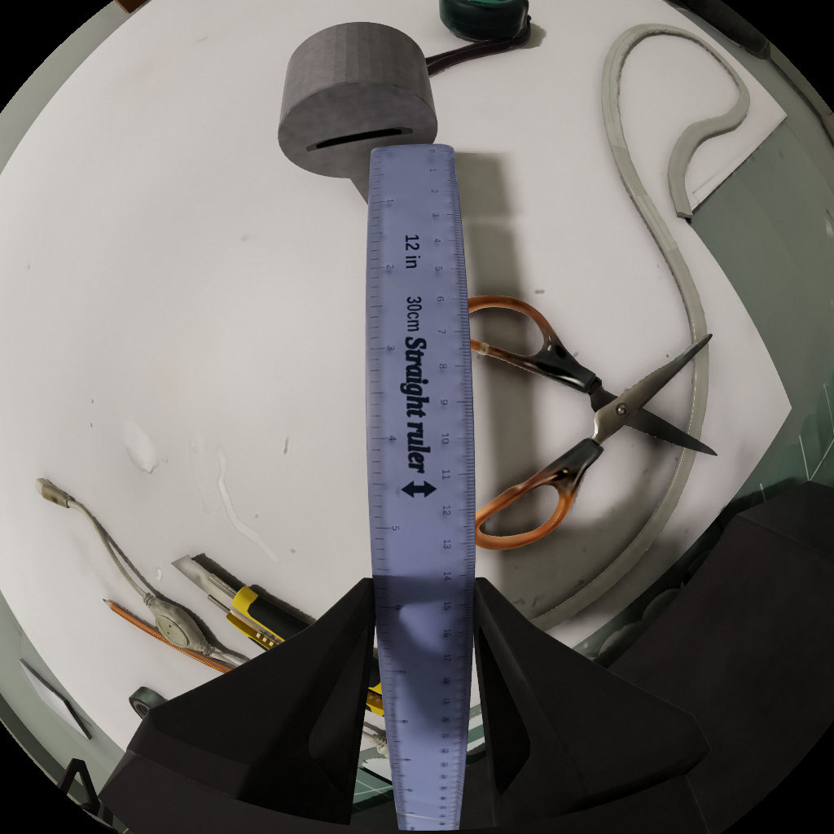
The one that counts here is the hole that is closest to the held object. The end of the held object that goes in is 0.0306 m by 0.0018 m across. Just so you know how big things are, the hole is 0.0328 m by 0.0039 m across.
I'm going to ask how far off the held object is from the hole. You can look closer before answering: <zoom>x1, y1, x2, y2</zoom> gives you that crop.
<zoom>180, 60, 530, 410</zoom>
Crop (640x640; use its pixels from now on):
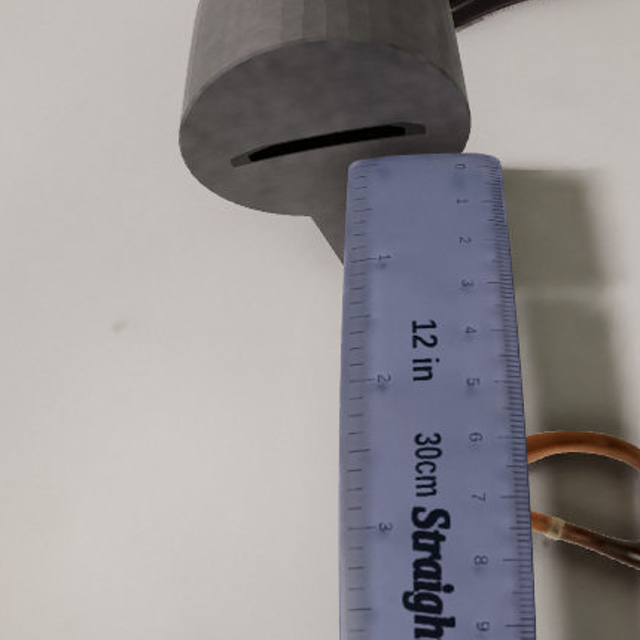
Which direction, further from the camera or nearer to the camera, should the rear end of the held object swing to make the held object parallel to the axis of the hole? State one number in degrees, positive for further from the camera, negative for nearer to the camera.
6
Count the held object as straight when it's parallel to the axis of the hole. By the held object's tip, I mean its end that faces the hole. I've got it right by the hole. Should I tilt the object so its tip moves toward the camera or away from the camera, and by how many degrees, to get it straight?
Tip toward the camera, 6°
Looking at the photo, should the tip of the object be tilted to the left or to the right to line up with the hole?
To the left.
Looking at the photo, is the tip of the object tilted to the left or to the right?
To the right.
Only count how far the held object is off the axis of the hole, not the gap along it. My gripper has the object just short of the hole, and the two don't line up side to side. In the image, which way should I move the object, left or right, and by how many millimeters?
Left, 19.6 mm
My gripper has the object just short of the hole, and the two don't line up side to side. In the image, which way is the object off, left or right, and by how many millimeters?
Right, 19.6 mm
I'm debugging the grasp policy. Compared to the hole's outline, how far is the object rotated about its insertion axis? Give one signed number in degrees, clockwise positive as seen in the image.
2°
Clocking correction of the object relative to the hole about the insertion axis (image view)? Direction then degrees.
CCW 2 deg
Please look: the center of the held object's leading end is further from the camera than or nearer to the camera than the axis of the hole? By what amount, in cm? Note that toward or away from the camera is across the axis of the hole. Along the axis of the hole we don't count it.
0.17 cm further
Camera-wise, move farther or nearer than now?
Nearer
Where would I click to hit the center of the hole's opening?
(325, 140)
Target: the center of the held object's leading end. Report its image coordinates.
(423, 155)
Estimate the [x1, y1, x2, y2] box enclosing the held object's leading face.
[352, 151, 495, 163]
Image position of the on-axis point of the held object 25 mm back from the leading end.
(426, 243)
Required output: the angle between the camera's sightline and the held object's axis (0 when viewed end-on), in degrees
44
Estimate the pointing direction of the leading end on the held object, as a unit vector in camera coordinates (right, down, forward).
[-0.03, -1.00, 0.04]
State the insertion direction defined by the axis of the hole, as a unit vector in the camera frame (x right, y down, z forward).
[-0.09, -0.99, -0.07]
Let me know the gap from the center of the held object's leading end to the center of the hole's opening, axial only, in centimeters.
0.54
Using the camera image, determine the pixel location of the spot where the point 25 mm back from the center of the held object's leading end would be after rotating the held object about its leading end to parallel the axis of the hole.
(435, 251)
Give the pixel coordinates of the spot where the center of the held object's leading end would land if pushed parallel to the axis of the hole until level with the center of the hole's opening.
(421, 137)
